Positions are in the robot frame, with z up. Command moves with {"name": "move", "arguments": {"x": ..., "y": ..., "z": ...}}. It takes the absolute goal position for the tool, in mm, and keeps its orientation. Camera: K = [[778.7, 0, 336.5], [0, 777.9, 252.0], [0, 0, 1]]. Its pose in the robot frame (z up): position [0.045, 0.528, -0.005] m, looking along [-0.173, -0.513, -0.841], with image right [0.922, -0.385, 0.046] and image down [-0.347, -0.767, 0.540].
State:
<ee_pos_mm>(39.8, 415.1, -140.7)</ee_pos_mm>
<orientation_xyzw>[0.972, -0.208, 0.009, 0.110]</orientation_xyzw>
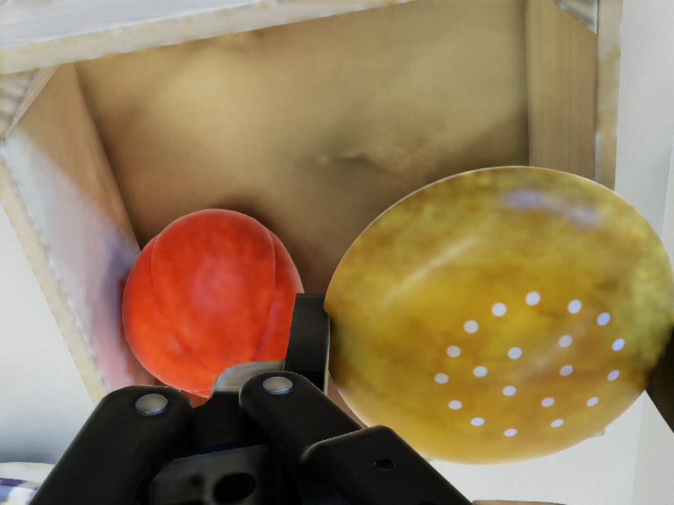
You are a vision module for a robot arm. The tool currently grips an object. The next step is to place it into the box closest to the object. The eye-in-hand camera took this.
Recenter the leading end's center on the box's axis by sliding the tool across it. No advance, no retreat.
{"name": "move", "arguments": {"x": 7.5, "y": 424.1, "z": -140.7}}
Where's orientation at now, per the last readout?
[0.972, -0.208, 0.009, 0.110]
